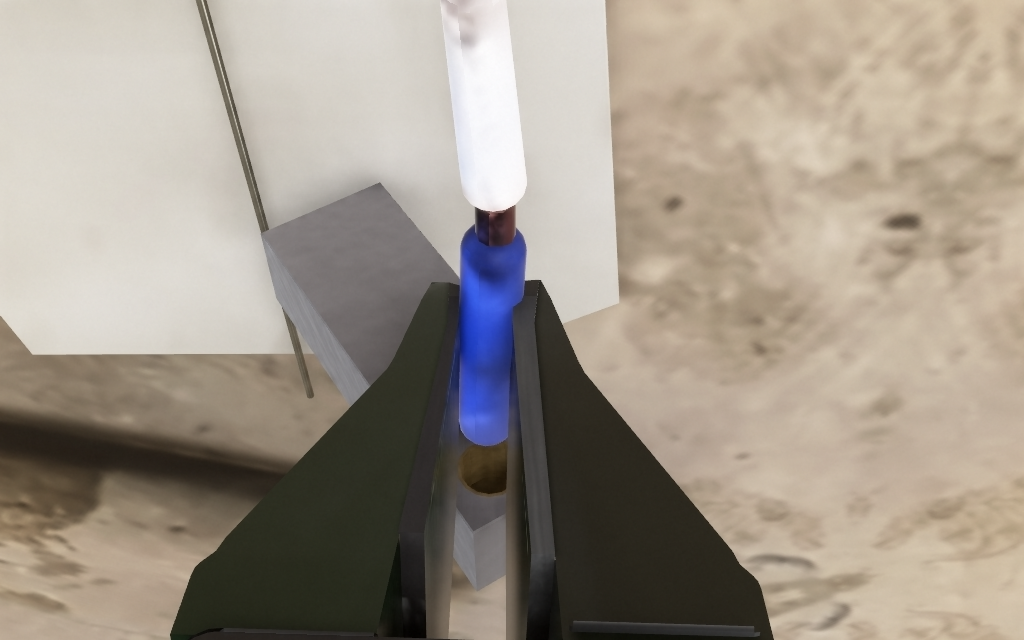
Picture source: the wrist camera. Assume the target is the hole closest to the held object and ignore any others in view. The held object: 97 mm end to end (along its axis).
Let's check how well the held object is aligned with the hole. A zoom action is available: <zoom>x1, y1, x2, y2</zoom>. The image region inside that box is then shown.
<zoom>350, 290, 600, 540</zoom>
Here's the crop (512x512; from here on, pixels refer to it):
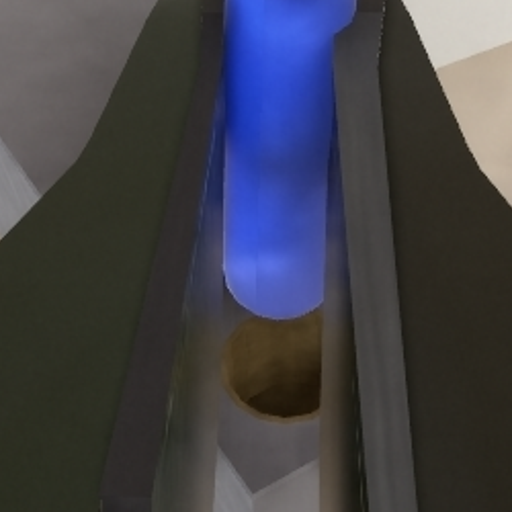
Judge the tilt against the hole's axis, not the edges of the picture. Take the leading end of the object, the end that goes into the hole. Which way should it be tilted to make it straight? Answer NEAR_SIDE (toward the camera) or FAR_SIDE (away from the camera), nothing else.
NEAR_SIDE
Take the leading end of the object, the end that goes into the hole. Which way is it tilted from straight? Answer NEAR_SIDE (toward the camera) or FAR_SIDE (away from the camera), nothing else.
FAR_SIDE
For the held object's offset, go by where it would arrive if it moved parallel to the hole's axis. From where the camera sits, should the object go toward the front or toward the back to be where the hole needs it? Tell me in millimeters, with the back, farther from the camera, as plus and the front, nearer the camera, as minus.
-4.5 mm
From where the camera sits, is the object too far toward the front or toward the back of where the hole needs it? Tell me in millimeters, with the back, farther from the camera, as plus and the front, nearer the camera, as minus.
+4.5 mm
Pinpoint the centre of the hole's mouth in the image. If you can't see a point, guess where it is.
[289, 363]
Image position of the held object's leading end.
[280, 284]
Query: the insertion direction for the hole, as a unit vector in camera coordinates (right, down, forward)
[0.01, 0.65, 0.76]
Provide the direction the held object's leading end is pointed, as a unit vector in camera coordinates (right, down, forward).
[0.00, 0.62, 0.79]
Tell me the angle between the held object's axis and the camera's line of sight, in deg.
33
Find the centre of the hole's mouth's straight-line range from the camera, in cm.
21.5 cm
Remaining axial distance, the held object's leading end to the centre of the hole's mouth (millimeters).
5.6 mm
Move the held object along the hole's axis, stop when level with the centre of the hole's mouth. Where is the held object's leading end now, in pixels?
[282, 320]
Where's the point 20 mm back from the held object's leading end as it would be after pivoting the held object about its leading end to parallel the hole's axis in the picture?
[274, 143]
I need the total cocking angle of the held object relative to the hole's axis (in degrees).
2
